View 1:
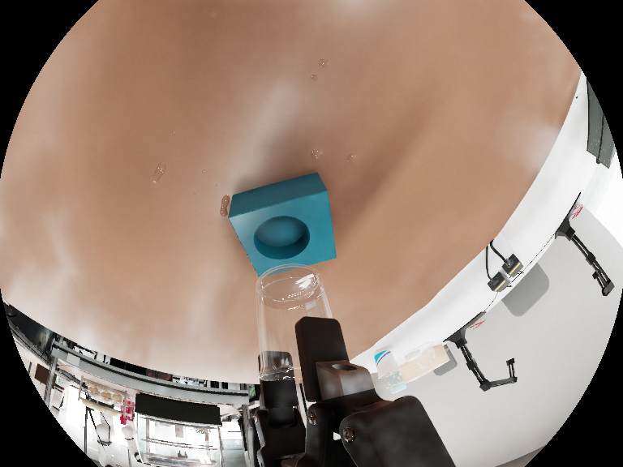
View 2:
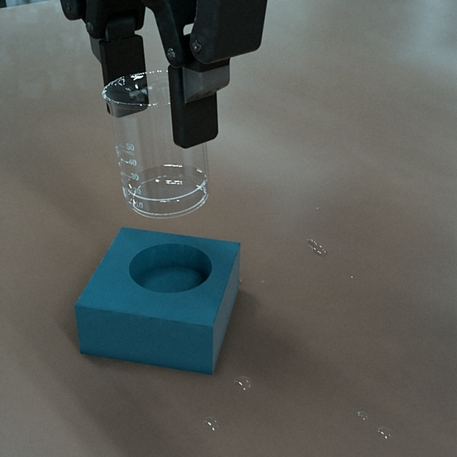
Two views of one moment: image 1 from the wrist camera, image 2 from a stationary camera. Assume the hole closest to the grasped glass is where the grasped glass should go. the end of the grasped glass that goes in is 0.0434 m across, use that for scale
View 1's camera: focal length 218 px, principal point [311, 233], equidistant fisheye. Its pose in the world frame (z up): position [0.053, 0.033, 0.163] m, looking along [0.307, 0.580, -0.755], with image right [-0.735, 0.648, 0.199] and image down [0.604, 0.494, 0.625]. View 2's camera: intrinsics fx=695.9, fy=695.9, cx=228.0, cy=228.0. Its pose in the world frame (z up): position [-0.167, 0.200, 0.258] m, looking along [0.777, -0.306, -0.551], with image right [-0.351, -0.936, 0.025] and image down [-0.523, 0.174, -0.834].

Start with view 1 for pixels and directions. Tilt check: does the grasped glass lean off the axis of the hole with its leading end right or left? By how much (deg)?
right, 1°
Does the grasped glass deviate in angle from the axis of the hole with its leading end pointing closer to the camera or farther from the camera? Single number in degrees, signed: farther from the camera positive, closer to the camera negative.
-6
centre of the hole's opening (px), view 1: [282, 239]
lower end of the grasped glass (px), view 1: [288, 280]
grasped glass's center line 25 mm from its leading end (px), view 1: [294, 315]
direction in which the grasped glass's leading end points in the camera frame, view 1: [-0.18, -0.71, 0.68]
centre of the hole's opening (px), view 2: [170, 266]
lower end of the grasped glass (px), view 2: [168, 201]
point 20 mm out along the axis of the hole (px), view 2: [169, 236]
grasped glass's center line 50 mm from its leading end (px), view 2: [156, 107]
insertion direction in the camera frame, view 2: [-0.02, 0.83, 0.55]
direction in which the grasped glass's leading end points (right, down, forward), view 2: [0.07, 0.86, 0.50]
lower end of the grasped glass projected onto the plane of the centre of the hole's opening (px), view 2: [170, 266]
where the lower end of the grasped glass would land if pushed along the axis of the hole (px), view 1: [282, 239]
